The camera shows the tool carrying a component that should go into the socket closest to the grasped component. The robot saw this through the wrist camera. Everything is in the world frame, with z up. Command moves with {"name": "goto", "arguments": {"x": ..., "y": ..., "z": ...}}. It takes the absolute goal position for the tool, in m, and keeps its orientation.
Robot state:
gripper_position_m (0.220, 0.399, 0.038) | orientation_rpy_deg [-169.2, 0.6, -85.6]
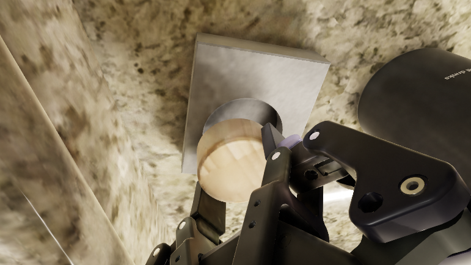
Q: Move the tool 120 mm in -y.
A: {"name": "goto", "arguments": {"x": 0.220, "y": 0.279, "z": 0.038}}
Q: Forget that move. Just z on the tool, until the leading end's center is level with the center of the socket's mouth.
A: {"name": "goto", "arguments": {"x": 0.220, "y": 0.399, "z": 0.028}}
